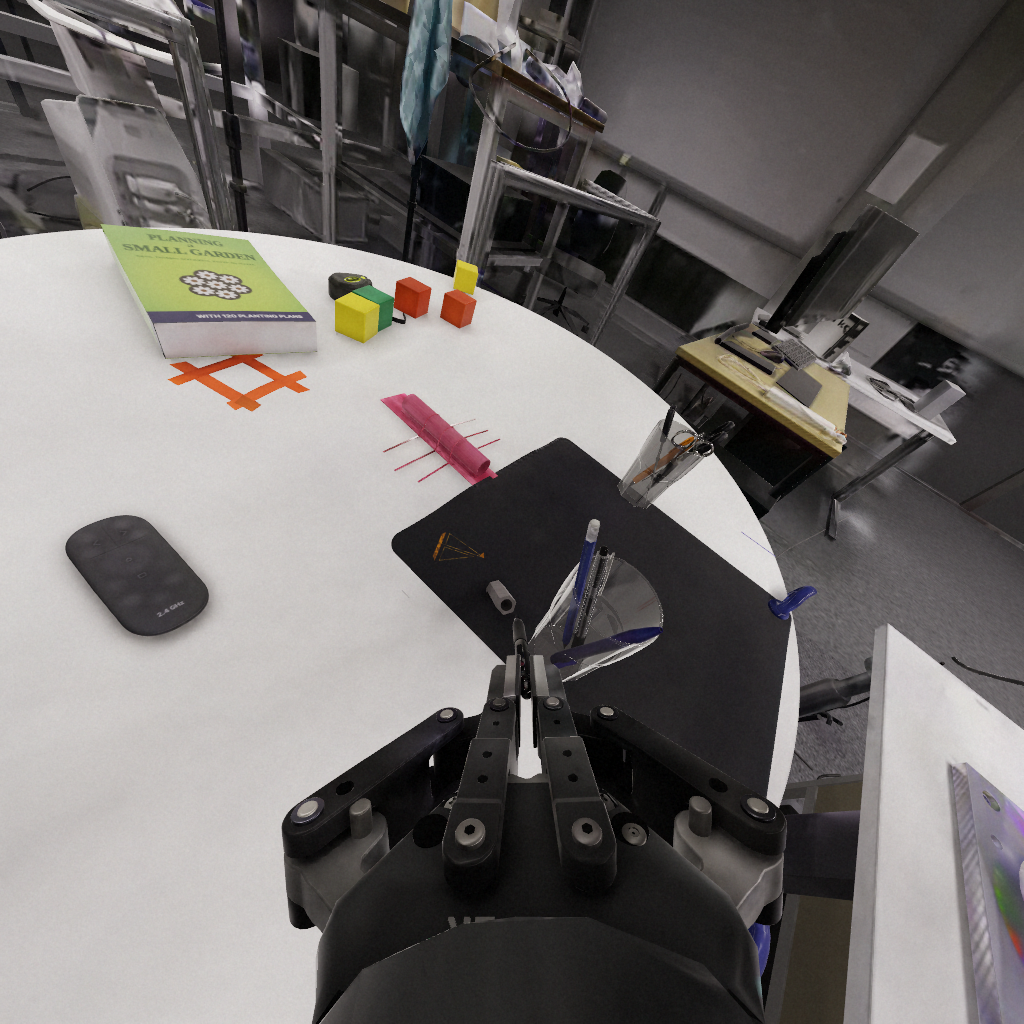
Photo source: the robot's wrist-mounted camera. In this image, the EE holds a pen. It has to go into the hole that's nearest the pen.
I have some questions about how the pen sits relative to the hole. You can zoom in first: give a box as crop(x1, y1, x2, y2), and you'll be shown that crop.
crop(470, 560, 570, 660)
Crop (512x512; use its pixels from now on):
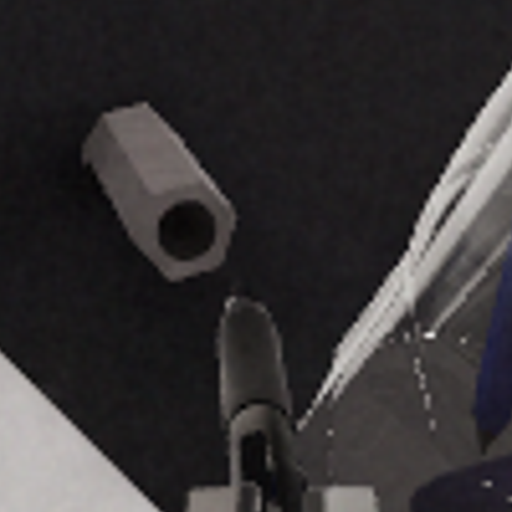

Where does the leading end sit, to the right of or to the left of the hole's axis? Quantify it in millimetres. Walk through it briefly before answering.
Leading end at (241, 285), hole at (186, 230)
Gap along the axis ≈ 25.7 mm
Pushed straight in, it lands at (208, 237)
Its miss has a component of 21.7 px right
Scale that way ≈ 5.7 px/mm
Offset = 21.7 / 5.7 = 3.8 mm
So: Right, 3.8 mm

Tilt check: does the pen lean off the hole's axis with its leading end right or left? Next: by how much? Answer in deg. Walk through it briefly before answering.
Leading end at (241, 285)
50 mm back along its center line: (254, 388)
If it were straight, that would be at (323, 406)
The difference has a component of 67.9 px left
At about 7.3 px/mm, that's 67.9 / 7.3 = 9.3 mm
Its back end leans asin(9.3 / 50) = 11° that way, so its leading end points right
So: Right, 11 degrees

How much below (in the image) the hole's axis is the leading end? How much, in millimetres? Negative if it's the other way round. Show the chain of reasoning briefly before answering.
Leading end at (241, 285), hole at (186, 230)
Gap along the axis ≈ 25.7 mm
Pushed straight in, it lands at (208, 237)
Its miss has a component of 8.2 px toward the bottom of the picture
Scale that way ≈ 5.72 px/mm
Offset = 8.2 / 5.72 = 1.4 mm
So: 1.4

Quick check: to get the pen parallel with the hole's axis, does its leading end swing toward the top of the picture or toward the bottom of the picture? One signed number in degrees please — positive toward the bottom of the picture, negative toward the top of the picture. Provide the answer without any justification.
-3

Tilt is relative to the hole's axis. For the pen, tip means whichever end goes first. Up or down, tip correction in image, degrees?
Up 3°

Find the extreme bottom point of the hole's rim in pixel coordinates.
(186, 260)

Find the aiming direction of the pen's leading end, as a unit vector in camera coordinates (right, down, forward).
[-0.02, 0.01, 1.00]

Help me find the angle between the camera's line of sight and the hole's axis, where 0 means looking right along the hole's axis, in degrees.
20 degrees
